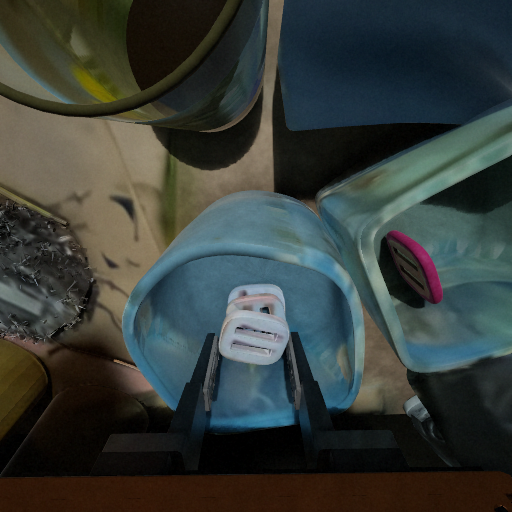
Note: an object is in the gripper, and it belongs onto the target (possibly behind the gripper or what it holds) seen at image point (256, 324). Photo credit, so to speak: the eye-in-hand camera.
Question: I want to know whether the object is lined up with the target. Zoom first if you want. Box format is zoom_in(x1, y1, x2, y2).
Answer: zoom_in(210, 270, 330, 390)
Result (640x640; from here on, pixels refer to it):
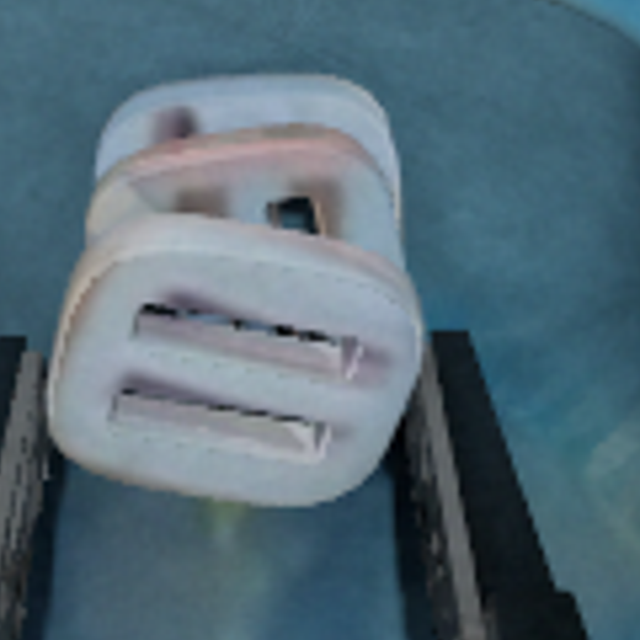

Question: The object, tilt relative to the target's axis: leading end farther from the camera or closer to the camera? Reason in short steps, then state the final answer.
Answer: Leading end at [231, 346]
10 mm back along its center line: [230, 417]
If it were straight, that would be at [229, 410]
The difference has a component of 6.6 px farther from the camera
At about 7.11 px/mm, that's 6.6 / 7.11 = 0.9 mm
Its back end leans asin(0.9 / 10) = 5° that way, so its leading end points closer to the camera
Final answer: Closer

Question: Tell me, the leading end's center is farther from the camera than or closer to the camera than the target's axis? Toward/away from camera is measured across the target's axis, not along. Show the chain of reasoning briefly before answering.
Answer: Leading end at [231, 346], target at [248, 292]
Gap along the axis ≈ 12.9 mm
Pushed straight on, it lands at [233, 274]
Its miss has a component of 18.3 px closer to the camera
Scale that way ≈ 6.54 px/mm
Offset = 18.3 / 6.54 = 2.8 mm
Final answer: Closer

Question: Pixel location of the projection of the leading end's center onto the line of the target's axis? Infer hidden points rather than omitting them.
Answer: [247, 366]

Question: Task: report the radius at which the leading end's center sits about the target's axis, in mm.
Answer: 3.4
